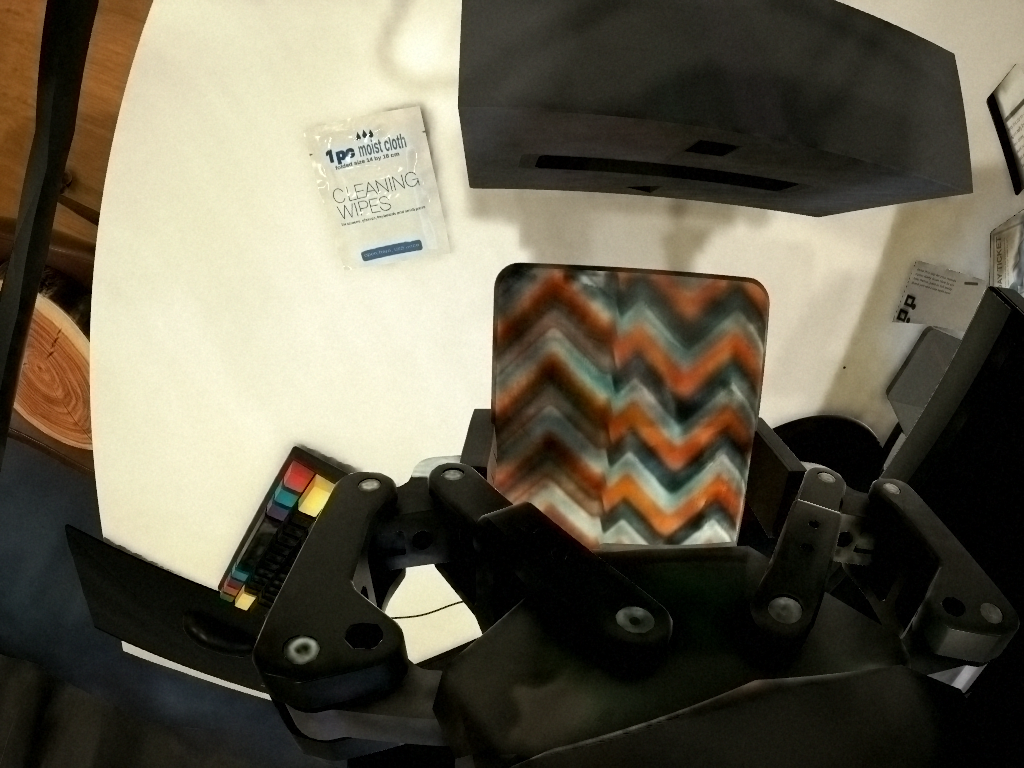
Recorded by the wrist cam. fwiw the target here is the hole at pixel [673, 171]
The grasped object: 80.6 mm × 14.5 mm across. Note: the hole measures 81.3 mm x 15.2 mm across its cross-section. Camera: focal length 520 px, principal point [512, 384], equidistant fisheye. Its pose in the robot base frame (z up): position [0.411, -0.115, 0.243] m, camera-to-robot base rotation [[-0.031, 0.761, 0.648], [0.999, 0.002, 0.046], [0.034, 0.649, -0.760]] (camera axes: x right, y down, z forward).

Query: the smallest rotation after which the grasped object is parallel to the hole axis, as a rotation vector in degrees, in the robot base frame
[-1, -1, 1]
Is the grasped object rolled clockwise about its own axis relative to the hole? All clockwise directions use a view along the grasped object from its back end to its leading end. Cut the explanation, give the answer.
No
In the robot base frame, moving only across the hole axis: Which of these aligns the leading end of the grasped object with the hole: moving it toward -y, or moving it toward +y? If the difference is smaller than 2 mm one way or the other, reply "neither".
+y
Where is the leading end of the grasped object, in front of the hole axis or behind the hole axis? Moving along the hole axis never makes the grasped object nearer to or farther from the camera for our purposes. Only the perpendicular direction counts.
In front
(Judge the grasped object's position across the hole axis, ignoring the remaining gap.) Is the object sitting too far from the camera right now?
No
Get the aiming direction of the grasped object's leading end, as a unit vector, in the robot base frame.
[-0.87, 0.02, -0.49]
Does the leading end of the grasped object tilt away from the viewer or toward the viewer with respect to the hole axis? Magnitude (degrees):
1° toward
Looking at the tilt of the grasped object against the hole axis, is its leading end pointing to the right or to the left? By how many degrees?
1° right
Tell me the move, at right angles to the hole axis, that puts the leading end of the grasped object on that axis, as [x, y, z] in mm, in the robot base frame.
[0.1, 11.6, -0.2]
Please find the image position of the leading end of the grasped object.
[636, 268]
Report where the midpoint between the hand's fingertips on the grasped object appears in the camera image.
[616, 425]
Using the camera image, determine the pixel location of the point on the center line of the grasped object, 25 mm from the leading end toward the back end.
[631, 354]
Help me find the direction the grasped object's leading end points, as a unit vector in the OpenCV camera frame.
[0.03, -0.98, -0.19]
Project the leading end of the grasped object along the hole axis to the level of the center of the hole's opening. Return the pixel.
[636, 167]
